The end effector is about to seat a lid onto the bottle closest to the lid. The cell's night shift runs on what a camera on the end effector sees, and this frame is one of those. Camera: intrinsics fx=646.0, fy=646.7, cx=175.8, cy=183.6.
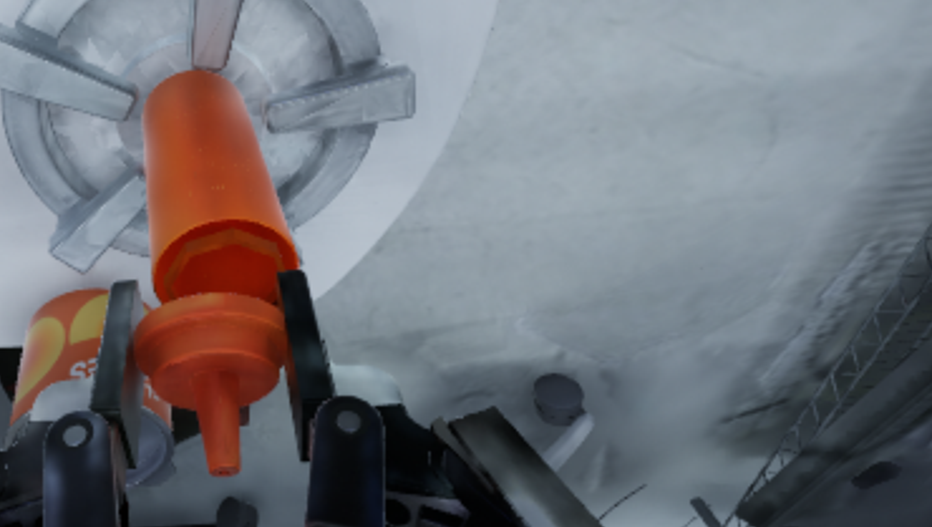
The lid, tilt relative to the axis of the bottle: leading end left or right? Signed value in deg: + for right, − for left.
4

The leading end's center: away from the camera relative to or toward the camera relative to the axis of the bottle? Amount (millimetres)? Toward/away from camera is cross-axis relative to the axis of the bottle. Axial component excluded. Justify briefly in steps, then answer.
Leading end at (211, 334), bottle at (227, 288)
Gap along the axis ≈ 8.7 mm
Pushed straight on, it lands at (207, 306)
Its miss has a component of 15.6 px away from the camera
Scale that way ≈ 3.05 px/mm
Offset = 15.6 / 3.05 = 5.1 mm
=> Away, 5.1 mm

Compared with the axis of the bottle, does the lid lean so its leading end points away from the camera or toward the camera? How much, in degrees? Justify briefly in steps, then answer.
If it were straight, the lid would be seen about 48° from end-on
It's seen about 61° from end-on
Its rear end leans 61 - 48 = 13° away from the camera, so its leading end points toward the camera
=> Toward, 13°

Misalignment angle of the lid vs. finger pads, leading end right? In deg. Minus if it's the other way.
-1

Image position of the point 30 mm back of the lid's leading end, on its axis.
(219, 471)

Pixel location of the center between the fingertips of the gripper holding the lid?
(211, 303)

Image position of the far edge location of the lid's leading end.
(219, 369)

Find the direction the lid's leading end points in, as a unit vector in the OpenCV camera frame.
[-0.02, -0.74, 0.67]

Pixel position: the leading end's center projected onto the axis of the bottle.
(232, 315)
